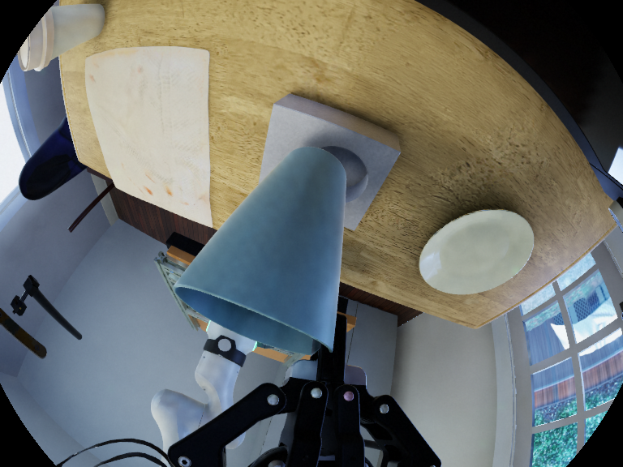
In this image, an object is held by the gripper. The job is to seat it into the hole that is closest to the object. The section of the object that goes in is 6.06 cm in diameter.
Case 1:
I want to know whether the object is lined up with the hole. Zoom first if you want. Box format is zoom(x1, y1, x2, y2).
zoom(160, 0, 520, 360)
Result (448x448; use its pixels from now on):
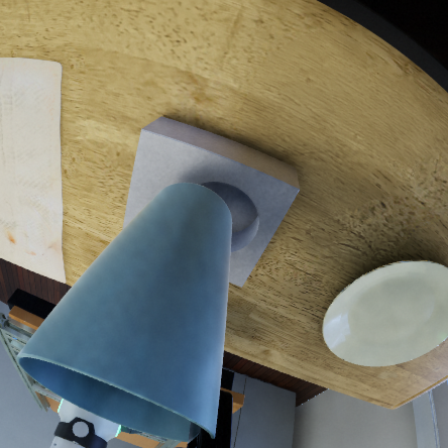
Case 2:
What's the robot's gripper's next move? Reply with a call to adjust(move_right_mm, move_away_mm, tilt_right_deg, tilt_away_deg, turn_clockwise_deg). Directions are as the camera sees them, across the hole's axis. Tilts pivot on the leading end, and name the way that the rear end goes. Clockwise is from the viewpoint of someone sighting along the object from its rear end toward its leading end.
adjust(16.9, 10.9, 0, -8, 0)
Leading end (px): (192, 215)
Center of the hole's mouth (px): (217, 219)
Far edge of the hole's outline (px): (204, 249)
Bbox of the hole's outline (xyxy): [176, 182, 258, 253]
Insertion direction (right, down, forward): [0.24, -0.69, 0.68]
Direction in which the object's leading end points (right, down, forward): [0.27, -0.77, 0.58]
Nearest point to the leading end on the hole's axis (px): (211, 237)
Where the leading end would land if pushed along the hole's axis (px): (199, 199)
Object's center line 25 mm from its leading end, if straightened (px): (182, 237)
